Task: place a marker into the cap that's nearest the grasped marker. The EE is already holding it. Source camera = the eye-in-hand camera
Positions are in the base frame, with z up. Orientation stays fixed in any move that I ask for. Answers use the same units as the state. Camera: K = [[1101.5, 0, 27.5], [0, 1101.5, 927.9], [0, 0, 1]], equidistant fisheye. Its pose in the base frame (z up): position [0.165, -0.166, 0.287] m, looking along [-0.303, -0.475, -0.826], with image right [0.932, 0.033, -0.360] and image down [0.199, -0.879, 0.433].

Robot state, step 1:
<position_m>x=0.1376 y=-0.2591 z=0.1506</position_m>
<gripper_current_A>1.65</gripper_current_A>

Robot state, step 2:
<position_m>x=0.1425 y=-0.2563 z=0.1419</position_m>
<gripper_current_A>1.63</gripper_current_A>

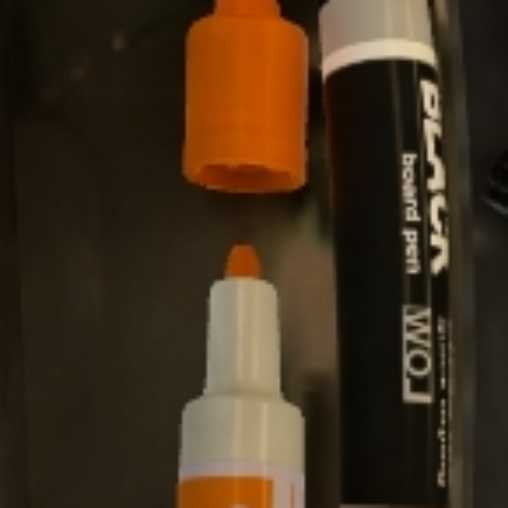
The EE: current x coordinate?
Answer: 0.1425

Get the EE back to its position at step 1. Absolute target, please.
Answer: x=0.1376 y=-0.2591 z=0.1506
